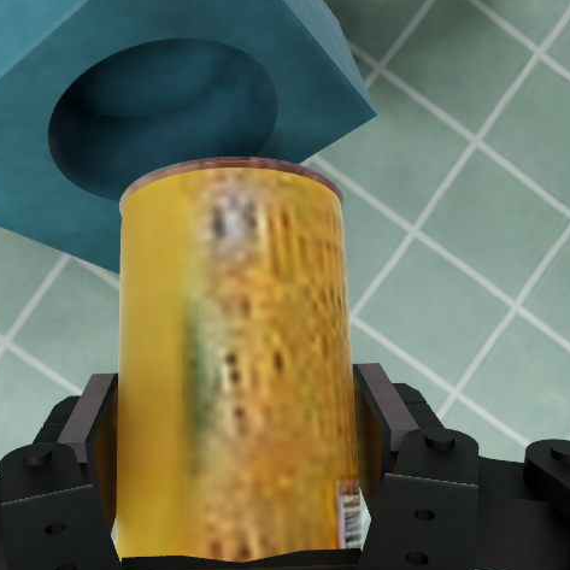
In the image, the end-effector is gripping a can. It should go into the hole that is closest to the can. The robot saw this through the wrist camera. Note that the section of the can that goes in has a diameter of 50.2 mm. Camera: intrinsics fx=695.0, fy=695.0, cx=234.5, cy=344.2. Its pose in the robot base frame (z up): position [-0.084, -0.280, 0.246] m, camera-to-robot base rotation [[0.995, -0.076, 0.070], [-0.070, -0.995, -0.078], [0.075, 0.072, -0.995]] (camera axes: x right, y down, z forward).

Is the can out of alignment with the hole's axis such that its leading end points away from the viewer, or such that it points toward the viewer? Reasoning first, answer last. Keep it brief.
If it were straight, the can would be seen about 57° from end-on
It's seen about 68° from end-on
Its tail end leans 68 - 57 = 11° away from the viewer, so its leading end points toward the viewer
=> toward
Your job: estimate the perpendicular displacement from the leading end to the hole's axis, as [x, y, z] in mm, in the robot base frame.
[-10.6, 1.6, 6.8]
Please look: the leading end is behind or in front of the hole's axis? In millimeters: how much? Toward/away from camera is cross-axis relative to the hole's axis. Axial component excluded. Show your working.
Leading end at (231, 206), hole at (166, 132)
Gap along the axis ≈ 18.0 mm
Pushed straight in, it lands at (212, 143)
Its miss has a component of 23.9 px away from the viewer
Scale that way ≈ 2.84 px/mm
Offset = 23.9 / 2.84 = 8.4 mm
=> behind, 8.4 mm
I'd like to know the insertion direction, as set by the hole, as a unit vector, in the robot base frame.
[-0.15, 0.88, -0.45]
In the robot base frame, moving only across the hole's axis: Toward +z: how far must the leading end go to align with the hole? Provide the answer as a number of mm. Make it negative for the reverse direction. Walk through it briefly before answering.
Move to the right ≈ -9.6 mm, along [0.98, 0.21, 0.07]
Move away from the viewer ≈ -8.4 mm, along [0.16, -0.43, -0.89]
z: -9.6 × 0.07 + -8.4 × -0.89 = 6.8 mm
=> 6.8
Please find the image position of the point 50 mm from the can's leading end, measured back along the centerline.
(236, 428)
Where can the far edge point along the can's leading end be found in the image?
(243, 243)
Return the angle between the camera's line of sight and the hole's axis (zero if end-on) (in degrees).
50°
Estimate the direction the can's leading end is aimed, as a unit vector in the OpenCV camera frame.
[-0.02, -0.98, 0.19]
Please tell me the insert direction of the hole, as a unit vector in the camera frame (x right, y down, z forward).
[-0.25, -0.89, 0.37]
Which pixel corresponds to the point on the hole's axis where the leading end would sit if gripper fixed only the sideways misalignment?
(184, 197)
